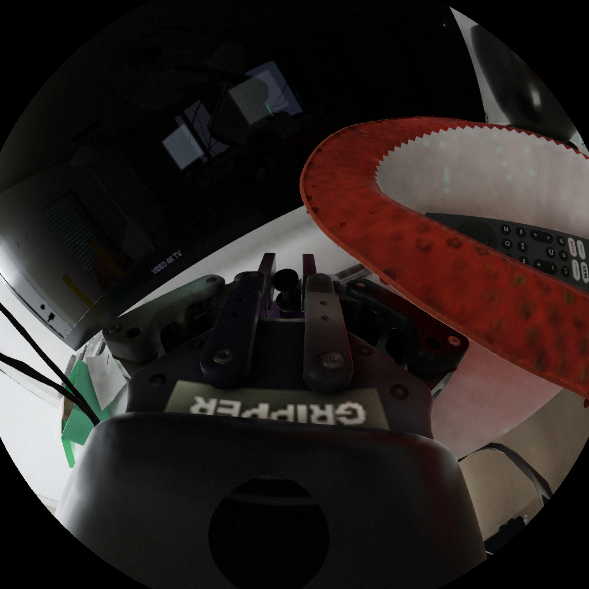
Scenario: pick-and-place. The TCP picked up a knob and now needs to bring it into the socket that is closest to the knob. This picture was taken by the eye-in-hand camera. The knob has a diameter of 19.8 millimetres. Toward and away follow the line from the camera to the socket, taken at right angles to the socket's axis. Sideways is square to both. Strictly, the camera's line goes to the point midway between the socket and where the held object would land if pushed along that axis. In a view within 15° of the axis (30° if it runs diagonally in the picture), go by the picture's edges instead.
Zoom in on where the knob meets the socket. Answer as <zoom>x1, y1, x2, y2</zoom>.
<zoom>240, 250, 340, 350</zoom>
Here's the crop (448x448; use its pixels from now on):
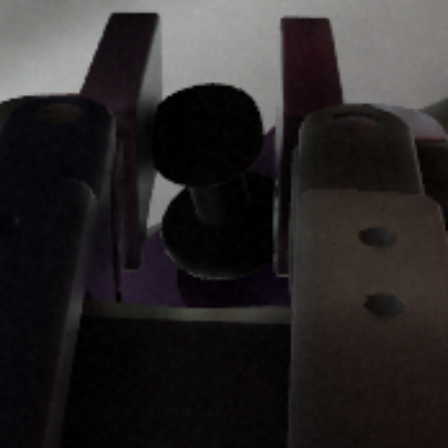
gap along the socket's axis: 0.45 cm
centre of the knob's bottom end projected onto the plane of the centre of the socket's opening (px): (242, 247)
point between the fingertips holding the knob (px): (218, 82)
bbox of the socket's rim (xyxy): [177, 199, 307, 319]

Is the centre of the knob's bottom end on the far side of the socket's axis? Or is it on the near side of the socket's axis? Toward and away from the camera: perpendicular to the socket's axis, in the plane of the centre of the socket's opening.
far side

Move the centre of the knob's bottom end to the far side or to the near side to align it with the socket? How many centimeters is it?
near side, 0.13 cm
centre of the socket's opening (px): (240, 257)

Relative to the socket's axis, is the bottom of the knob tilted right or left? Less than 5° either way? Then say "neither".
left

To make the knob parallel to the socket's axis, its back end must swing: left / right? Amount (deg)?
left, 16°
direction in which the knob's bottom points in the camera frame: [0.17, 0.69, 0.70]
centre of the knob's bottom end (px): (229, 230)
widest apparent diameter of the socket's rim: 146 px
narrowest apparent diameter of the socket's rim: 102 px
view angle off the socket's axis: 45°
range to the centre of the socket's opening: 15.2 cm
